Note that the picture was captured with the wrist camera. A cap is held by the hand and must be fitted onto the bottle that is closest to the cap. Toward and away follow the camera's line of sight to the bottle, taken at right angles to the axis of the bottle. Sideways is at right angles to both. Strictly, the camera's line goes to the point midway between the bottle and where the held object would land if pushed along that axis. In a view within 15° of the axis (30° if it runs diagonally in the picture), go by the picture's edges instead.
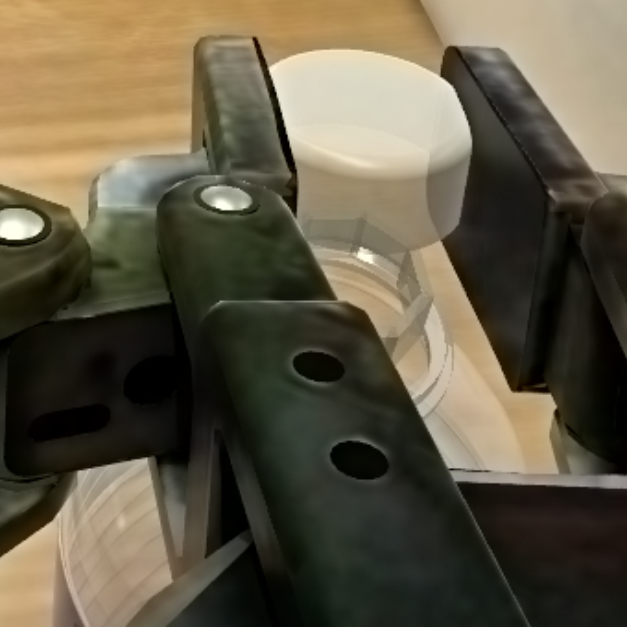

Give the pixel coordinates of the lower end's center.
[350, 184]
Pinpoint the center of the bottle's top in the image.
[349, 270]
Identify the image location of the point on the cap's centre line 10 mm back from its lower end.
[360, 110]
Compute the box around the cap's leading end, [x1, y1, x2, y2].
[240, 123, 464, 254]
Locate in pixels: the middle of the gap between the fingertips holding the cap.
[342, 110]
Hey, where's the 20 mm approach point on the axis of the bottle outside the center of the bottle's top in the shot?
[378, 158]
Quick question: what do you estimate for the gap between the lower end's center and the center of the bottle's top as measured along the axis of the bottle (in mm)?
15 mm
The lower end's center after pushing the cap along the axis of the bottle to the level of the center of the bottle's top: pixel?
[331, 265]
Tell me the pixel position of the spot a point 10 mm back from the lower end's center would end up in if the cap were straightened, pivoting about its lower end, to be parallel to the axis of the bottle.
[365, 124]
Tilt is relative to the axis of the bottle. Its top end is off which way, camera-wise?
Away from the camera.
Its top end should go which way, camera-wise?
Toward the camera.
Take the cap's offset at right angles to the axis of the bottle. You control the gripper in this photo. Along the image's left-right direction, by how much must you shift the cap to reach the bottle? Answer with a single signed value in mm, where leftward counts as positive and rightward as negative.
-2 mm
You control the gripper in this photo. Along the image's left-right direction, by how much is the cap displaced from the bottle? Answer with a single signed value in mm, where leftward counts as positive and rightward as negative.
+2 mm
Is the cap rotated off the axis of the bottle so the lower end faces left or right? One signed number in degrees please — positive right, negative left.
5
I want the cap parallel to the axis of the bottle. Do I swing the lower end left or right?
Left
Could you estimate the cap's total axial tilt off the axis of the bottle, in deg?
13°
